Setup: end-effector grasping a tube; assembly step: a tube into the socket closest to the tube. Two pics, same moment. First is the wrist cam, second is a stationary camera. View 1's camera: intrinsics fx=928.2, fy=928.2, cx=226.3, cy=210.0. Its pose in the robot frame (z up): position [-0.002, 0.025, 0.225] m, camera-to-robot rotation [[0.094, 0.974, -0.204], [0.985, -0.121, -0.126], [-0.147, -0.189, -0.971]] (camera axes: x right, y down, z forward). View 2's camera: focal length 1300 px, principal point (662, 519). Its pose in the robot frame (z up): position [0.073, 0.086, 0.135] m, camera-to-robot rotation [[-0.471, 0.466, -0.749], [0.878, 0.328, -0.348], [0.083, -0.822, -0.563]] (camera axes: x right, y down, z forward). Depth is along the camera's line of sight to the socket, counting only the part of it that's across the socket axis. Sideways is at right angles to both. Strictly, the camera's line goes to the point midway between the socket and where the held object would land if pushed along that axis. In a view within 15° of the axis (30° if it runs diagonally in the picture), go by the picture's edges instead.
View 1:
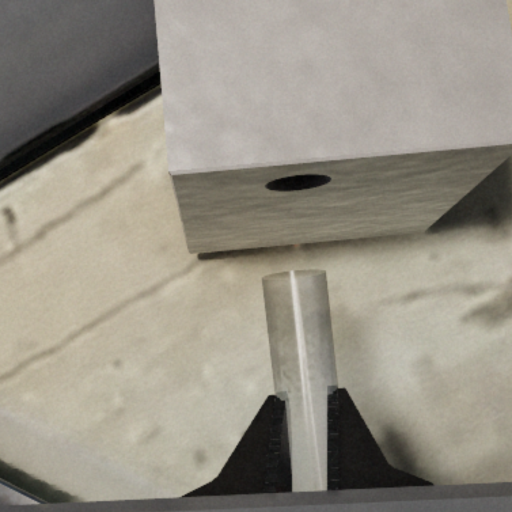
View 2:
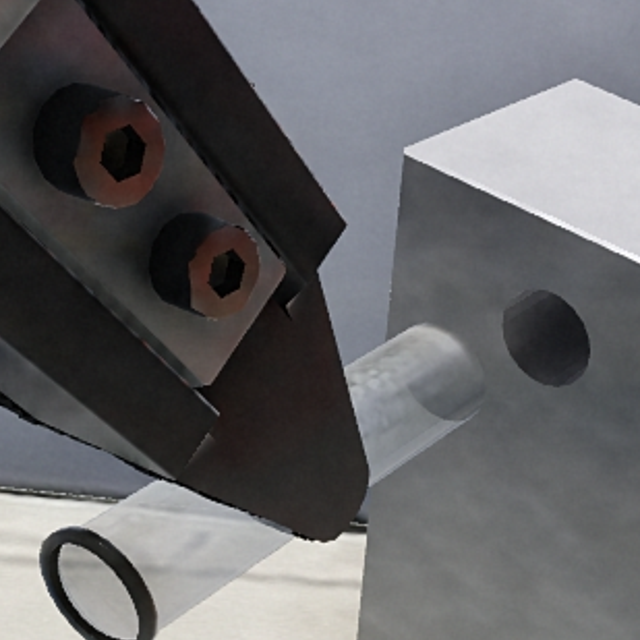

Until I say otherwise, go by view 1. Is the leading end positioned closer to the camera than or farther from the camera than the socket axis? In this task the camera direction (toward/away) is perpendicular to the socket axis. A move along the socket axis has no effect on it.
Closer
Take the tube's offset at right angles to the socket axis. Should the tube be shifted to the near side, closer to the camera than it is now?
No
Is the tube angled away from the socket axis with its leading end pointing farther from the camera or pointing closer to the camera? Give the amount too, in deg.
Closer, 0.1°
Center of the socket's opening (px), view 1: (298, 183)
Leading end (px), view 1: (293, 274)
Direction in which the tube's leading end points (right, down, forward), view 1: [-0.10, -0.97, 0.20]
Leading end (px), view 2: (441, 373)
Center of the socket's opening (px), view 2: (545, 338)
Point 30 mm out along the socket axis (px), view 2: (372, 455)
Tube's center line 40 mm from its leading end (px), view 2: (135, 569)
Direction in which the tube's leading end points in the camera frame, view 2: [0.47, -0.47, 0.75]
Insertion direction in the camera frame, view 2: [0.47, -0.47, 0.75]
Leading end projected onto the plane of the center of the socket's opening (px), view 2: (527, 318)
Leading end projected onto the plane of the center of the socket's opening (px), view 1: (283, 182)
